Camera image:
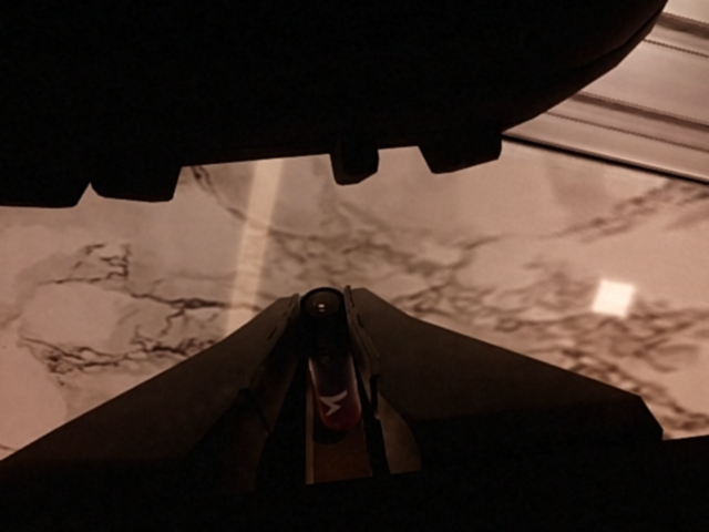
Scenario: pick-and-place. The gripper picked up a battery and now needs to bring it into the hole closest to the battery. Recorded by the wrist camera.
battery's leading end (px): x=340, y=414
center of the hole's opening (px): x=328, y=423
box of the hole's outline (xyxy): [306, 404, 350, 444]
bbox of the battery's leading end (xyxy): [321, 397, 360, 432]
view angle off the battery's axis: 31.4 degrees
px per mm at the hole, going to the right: 3.7
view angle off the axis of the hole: 31.5 degrees
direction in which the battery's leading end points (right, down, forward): [0.07, 0.71, 0.70]
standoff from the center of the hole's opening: 6.1 mm
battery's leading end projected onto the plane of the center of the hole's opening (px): x=343, y=427
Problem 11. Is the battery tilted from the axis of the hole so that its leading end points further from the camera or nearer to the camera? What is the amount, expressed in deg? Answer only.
further, 0.6 degrees
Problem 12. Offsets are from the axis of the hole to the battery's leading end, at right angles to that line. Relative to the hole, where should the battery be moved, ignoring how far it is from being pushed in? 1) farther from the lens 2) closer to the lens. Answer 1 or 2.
1
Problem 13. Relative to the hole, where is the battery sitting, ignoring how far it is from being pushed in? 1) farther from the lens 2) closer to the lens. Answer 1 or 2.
2
